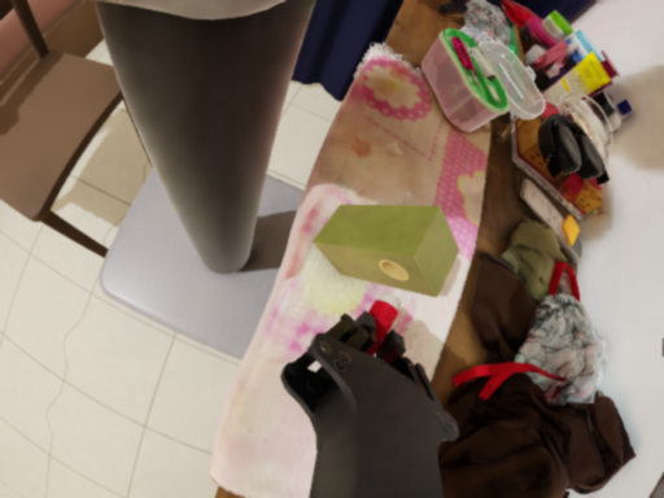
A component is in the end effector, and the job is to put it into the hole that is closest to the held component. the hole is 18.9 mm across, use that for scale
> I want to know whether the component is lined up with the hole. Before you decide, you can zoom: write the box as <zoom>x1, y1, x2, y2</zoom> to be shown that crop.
<zoom>350, 220, 480, 350</zoom>
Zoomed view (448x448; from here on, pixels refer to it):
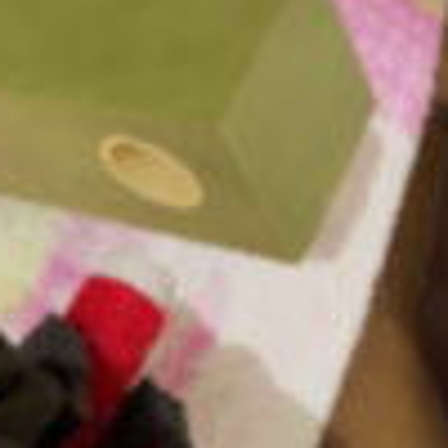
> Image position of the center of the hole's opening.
x=150, y=173
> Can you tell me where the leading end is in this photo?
x=144, y=268
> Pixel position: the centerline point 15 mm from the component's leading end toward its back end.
x=106, y=332
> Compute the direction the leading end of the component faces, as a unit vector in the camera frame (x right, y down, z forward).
[0.53, -0.76, 0.36]
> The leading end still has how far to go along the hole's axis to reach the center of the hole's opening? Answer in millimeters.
16.2 mm
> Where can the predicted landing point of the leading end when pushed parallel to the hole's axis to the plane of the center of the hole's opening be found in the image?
x=182, y=202
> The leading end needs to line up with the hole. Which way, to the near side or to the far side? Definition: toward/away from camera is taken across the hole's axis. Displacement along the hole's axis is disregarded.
Near side
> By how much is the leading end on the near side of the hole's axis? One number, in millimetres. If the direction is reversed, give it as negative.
-4.6
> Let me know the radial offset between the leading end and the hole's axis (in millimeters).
9.5
